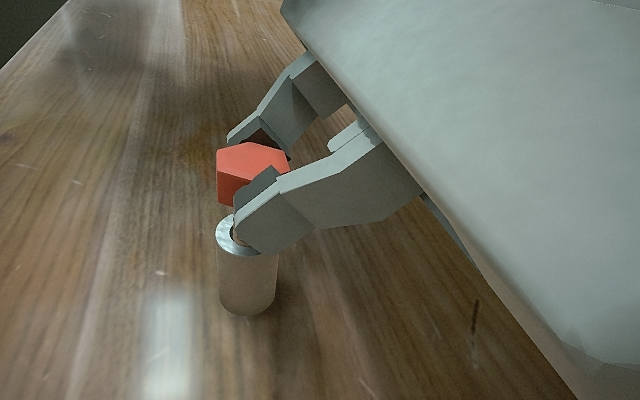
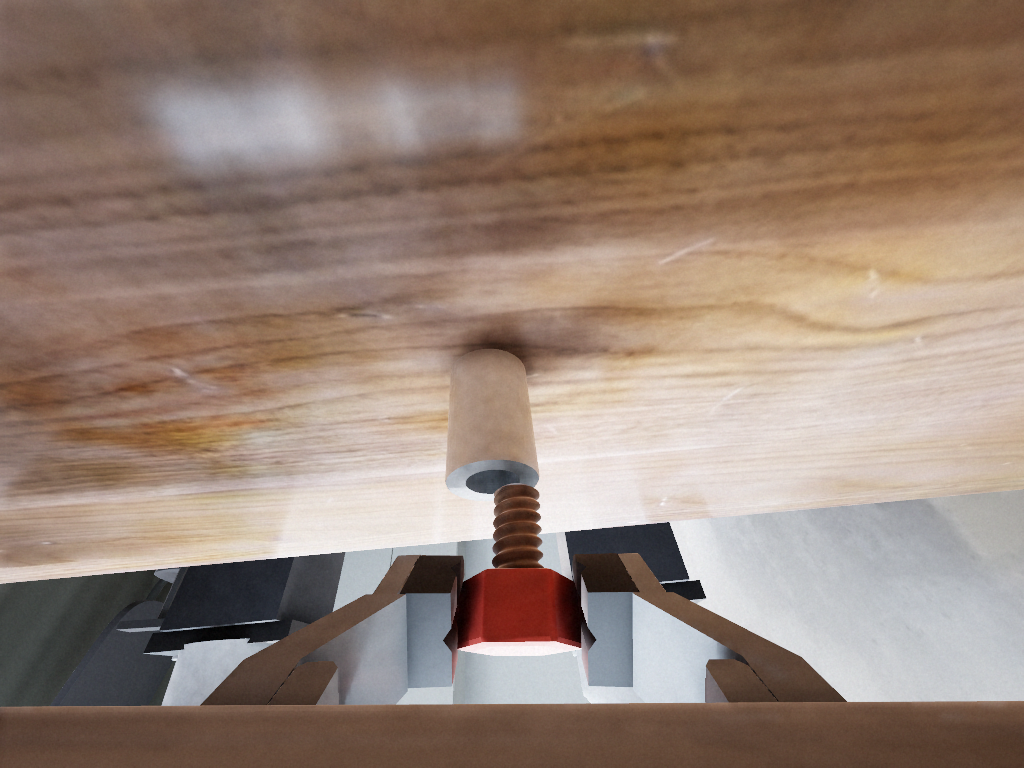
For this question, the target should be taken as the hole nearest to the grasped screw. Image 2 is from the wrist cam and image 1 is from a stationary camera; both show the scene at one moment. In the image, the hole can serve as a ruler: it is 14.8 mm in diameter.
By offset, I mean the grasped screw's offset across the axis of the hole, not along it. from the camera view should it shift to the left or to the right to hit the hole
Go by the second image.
to the left

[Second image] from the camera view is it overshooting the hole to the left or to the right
to the right

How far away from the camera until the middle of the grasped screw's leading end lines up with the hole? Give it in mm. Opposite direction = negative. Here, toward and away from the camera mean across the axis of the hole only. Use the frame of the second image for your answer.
0

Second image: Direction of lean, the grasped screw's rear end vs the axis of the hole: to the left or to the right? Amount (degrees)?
left, 4°

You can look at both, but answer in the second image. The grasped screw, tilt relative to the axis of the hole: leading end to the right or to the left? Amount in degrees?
right, 4°

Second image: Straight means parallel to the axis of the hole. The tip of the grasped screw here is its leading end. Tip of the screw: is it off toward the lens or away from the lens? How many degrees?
Away from the lens, 2°

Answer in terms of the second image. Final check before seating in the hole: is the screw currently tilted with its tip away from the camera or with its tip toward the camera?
It is tilted with its tip 2° away from the camera.
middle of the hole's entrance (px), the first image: [248, 232]
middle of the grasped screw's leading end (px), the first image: [249, 238]
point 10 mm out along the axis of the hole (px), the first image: [248, 213]
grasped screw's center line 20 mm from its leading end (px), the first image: [251, 195]
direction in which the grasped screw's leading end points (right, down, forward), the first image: [-0.15, 0.81, 0.57]
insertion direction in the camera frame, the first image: [-0.14, 0.76, 0.63]
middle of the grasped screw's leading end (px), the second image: [516, 491]
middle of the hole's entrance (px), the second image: [492, 482]
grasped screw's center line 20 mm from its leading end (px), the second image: [517, 573]
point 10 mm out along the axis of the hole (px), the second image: [494, 519]
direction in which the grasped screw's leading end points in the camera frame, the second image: [0.00, -0.74, 0.67]
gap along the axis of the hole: 3 mm
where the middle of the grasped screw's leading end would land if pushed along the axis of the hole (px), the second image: [515, 481]
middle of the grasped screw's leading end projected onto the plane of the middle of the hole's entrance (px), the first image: [249, 243]
